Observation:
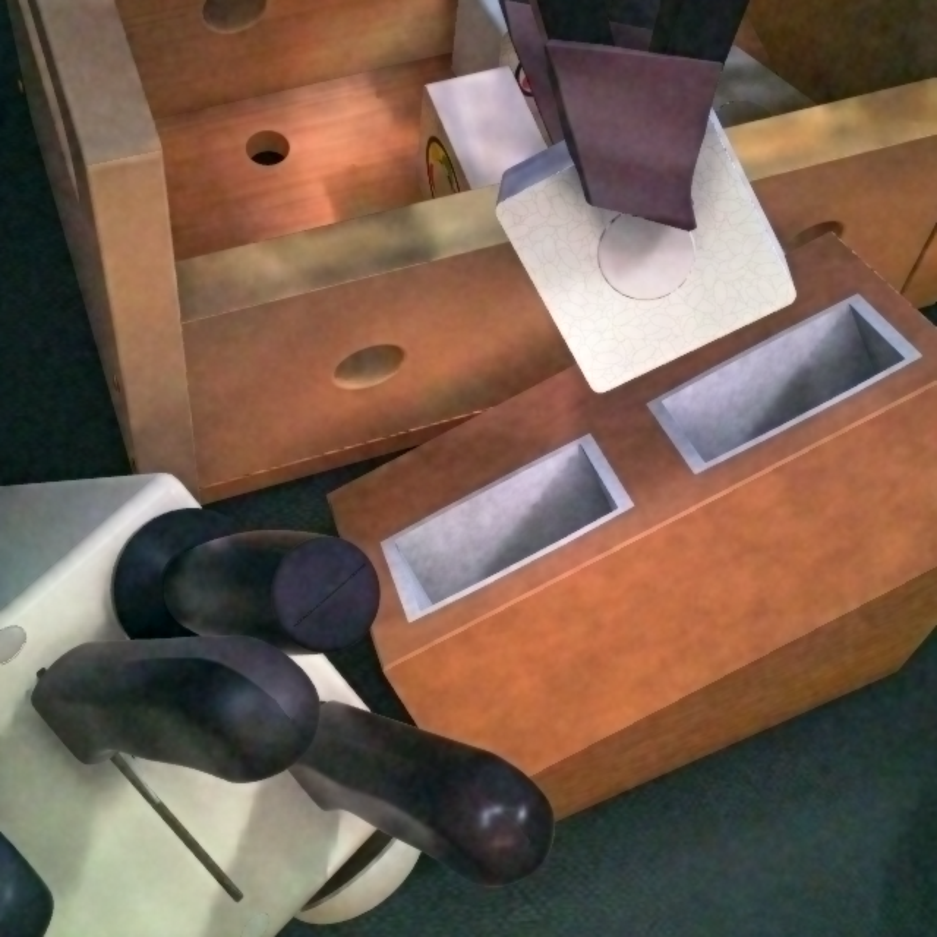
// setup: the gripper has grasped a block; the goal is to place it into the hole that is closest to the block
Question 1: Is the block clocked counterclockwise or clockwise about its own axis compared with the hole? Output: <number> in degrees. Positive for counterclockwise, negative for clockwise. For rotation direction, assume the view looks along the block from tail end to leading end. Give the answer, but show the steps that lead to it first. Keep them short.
Across its leading end, its midline runs from (596, 374) to (793, 279)
Matched to the hole, that would run from (598, 381) to (788, 273)
So it's rolled about 13° clockwise
So: -13

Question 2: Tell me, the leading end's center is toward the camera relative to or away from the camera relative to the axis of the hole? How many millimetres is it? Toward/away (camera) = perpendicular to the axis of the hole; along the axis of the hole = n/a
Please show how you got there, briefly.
Leading end at (693, 327), hole at (779, 380)
Gap along the axis ≈ 28.3 mm
Pushed straight in, it lands at (744, 449)
Its miss has a component of 51.3 px toward the camera
Scale that way ≈ 3.15 px/mm
Offset = 51.3 / 3.15 = 16.3 mm
So: toward, 16.3 mm

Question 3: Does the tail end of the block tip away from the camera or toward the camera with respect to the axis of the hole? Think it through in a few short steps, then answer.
If it were straight, the block would be seen about 58° from end-on
It's seen about 71° from end-on
Its tail end leans 71 - 58 = 13° away from the camera, so its leading end points toward the camera
So: away

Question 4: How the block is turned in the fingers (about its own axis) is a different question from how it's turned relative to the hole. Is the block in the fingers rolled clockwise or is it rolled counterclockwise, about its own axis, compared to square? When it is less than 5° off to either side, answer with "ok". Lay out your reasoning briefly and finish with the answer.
Across its leading end, its midline runs from (596, 374) to (793, 279)
Square in the fingers, that would run from (597, 379) to (790, 275)
So it's rolled about 8° clockwise
So: clockwise

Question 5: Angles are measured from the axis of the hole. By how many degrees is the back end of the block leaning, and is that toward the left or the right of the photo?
5°, toward the left.

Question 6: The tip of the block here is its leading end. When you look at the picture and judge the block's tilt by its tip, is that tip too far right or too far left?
The tip is too far right.

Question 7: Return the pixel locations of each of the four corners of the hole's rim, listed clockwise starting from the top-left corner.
(660, 400), (848, 302), (906, 360), (705, 464)

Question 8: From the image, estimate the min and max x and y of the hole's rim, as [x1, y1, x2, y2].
[660, 302, 906, 464]

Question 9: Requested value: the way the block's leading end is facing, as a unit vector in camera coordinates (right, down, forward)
[0.48, 0.81, 0.33]

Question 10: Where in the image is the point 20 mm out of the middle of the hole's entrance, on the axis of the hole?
(745, 296)

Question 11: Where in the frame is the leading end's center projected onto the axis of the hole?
(731, 259)
